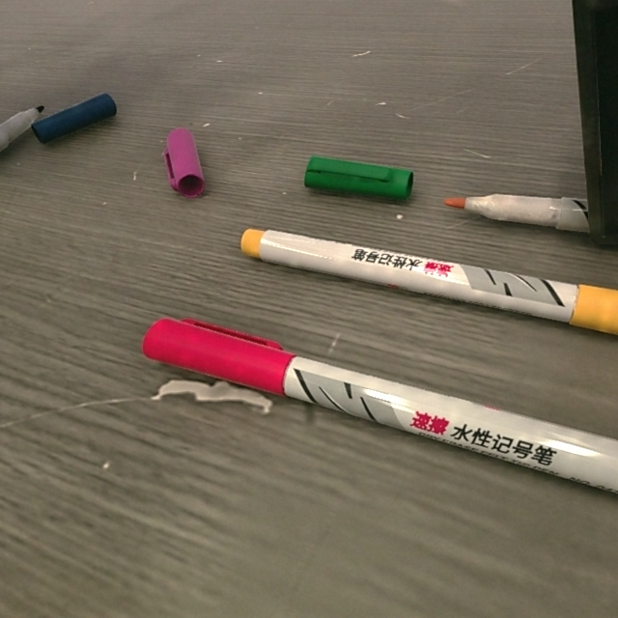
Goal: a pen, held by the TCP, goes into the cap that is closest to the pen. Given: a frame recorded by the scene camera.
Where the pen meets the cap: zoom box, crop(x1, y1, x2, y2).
crop(370, 100, 570, 300)
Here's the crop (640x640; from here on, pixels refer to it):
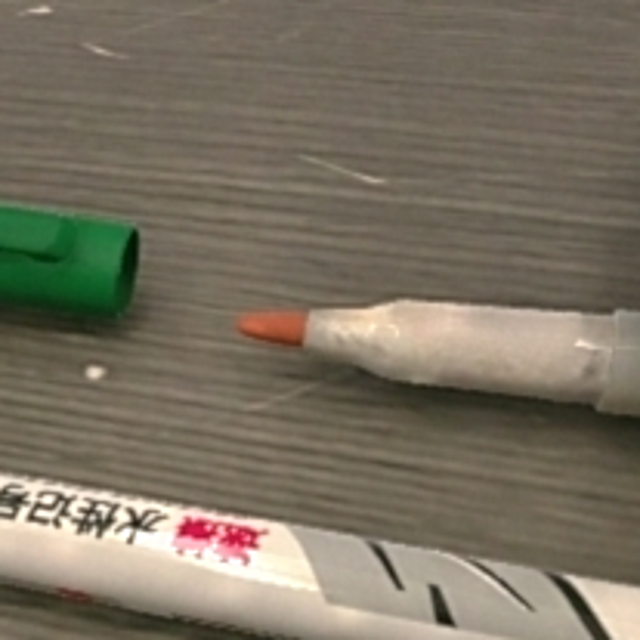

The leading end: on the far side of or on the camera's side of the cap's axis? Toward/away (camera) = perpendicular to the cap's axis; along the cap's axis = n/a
camera's side

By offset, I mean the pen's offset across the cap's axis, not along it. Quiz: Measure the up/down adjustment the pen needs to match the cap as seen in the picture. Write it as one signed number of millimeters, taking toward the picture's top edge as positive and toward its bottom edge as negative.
+4 mm

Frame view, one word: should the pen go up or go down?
up

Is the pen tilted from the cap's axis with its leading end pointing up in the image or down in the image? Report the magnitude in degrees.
3° down

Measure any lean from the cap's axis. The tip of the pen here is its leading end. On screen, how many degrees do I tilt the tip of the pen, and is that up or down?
3°, up

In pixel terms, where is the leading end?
[236, 324]

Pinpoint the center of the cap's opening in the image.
[128, 273]

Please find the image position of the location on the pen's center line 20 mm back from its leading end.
[433, 343]

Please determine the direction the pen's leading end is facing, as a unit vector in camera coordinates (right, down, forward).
[-0.93, -0.17, 0.32]

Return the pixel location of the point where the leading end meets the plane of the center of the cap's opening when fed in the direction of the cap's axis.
[109, 306]

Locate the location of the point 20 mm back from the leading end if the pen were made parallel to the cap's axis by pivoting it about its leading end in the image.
[431, 352]

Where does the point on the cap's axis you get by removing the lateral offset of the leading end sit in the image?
[252, 290]
